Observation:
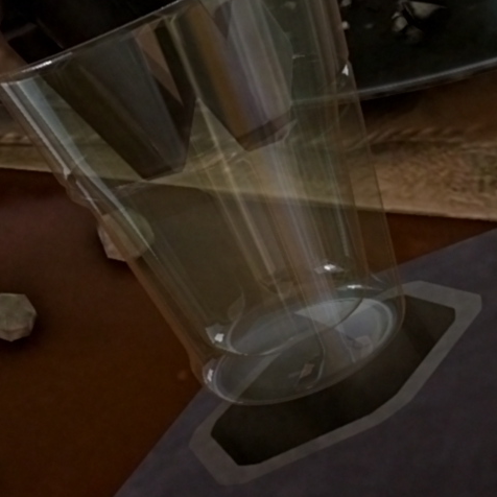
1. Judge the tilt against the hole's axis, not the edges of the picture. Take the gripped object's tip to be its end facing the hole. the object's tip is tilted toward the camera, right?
no

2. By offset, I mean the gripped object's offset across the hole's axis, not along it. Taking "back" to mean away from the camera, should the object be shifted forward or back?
forward

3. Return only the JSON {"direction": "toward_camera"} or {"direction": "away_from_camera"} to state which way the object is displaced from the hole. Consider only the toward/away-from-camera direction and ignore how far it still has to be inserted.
{"direction": "away_from_camera"}

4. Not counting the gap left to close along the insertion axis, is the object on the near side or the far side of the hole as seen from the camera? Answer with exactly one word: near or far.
far

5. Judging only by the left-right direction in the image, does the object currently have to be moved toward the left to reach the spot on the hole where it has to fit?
No

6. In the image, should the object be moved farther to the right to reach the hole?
Yes

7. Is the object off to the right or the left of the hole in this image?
The left

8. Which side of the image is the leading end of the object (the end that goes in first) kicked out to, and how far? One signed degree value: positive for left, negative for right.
8°
